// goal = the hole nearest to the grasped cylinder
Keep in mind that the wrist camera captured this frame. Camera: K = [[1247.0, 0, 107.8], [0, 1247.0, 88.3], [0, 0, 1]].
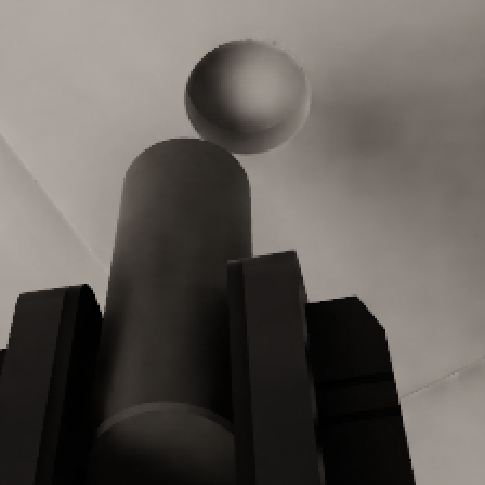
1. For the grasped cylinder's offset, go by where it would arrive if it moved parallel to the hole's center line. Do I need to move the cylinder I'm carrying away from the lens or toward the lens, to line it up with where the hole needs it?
I need to move it toward the lens.
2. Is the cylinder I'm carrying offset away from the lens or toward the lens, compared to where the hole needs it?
It's offset away from the lens.
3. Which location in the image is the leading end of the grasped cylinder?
(186, 191)
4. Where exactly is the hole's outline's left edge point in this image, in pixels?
(185, 100)
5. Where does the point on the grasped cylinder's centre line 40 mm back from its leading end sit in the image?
(173, 406)
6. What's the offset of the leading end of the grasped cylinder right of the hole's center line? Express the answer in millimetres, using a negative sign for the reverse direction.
-8.5
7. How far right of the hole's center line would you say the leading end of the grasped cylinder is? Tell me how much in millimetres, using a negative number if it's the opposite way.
-8.5
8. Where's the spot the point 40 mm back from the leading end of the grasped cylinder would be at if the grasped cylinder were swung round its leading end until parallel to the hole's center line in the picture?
(183, 383)
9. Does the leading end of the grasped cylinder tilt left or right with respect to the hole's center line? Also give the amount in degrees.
Right, 1°
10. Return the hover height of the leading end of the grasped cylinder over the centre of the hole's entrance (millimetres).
21.7 mm
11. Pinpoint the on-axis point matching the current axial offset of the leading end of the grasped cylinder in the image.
(253, 166)
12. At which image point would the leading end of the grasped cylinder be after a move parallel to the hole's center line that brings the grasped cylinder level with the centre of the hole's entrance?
(187, 121)
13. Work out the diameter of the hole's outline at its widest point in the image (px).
124 px
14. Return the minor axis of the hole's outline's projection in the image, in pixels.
113 px
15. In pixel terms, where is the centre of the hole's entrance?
(247, 98)
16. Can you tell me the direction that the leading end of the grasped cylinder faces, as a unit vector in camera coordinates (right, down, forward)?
[0.09, -0.44, 0.89]
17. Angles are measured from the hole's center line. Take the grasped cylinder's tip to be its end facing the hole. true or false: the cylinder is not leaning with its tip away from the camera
true
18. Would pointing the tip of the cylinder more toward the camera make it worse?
Yes
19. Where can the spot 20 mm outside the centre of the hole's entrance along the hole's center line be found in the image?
(253, 160)
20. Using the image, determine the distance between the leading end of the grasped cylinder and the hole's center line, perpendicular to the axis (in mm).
9.0 mm
